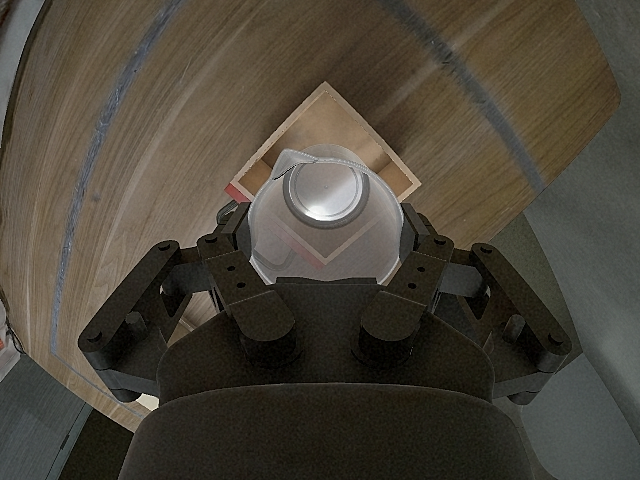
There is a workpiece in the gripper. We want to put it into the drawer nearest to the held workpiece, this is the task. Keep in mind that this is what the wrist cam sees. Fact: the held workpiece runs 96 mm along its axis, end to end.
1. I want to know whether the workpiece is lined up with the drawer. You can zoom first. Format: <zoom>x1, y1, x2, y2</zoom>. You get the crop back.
<zoom>190, 20, 490, 320</zoom>
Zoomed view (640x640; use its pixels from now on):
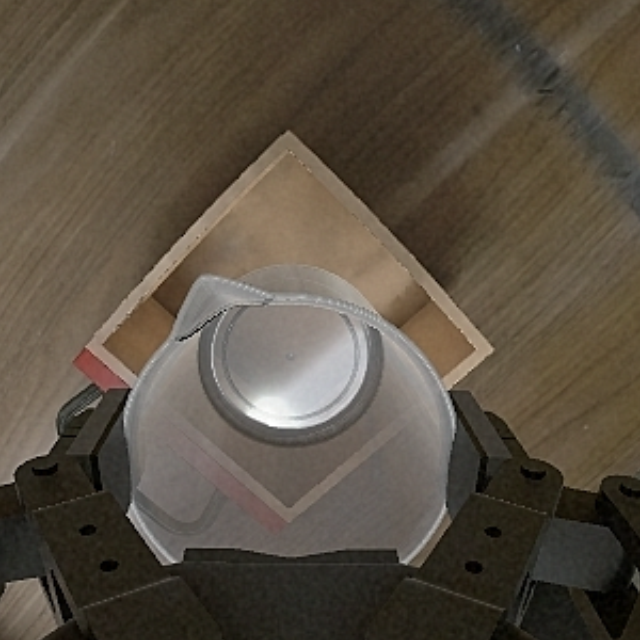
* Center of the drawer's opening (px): (288, 343)
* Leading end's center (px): (290, 355)
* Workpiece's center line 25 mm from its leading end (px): (290, 374)
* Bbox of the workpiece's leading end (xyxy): [207, 272, 373, 433]
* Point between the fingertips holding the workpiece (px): (288, 422)
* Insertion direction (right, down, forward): [0.03, -0.47, 0.88]
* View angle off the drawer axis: 17°
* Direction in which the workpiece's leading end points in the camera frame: [0.02, -0.42, 0.91]
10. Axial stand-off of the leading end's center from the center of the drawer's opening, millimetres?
Hard to tell from this far: about 0 to 15 mm. A closer look would help.
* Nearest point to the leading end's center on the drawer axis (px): (287, 352)
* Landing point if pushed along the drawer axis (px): (291, 346)
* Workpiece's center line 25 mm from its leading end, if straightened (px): (289, 379)
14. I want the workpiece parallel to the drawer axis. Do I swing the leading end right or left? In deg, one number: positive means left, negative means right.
0
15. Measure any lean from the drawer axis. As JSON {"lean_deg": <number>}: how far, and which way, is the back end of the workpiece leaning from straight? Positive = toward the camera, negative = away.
{"lean_deg": 3}
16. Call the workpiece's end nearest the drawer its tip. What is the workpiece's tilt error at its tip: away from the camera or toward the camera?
The tip is off by 3° away from the camera.
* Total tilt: 3°
